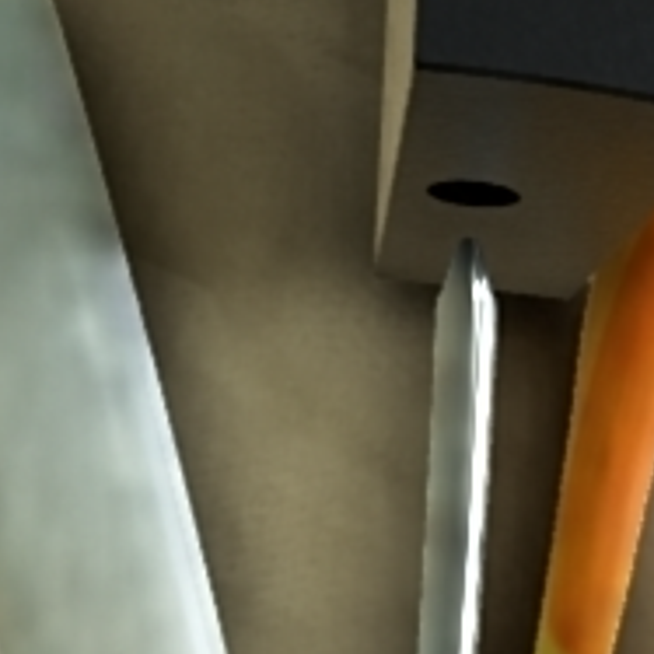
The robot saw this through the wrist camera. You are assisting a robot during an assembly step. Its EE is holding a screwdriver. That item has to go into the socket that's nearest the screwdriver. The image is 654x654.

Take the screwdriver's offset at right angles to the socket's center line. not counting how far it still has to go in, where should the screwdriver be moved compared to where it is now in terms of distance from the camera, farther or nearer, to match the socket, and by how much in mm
nearer, 9.5 mm
